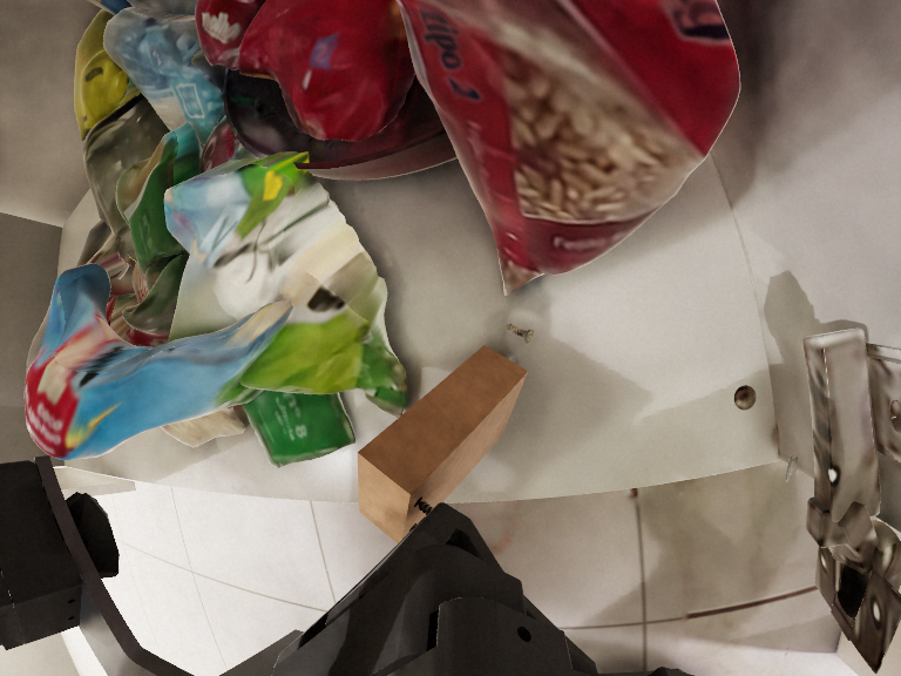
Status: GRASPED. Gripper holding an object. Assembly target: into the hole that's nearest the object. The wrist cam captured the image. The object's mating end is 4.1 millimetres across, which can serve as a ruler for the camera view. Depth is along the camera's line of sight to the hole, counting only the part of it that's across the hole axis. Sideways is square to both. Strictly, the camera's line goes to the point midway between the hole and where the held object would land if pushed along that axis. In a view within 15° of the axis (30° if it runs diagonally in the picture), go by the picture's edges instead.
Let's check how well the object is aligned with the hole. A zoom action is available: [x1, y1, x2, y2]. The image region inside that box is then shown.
[360, 430, 480, 550]
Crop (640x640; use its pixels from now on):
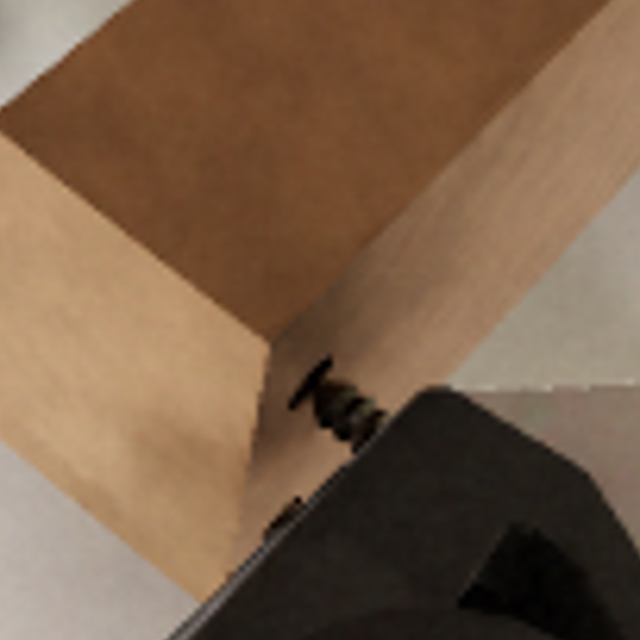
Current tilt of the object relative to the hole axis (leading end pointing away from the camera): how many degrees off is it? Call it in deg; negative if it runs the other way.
0
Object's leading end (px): (316, 388)
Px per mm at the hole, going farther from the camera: 3.2
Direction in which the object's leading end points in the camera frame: [-0.78, -0.50, 0.38]
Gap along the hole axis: 0 mm
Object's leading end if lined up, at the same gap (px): (312, 384)
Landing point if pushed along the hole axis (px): (314, 387)
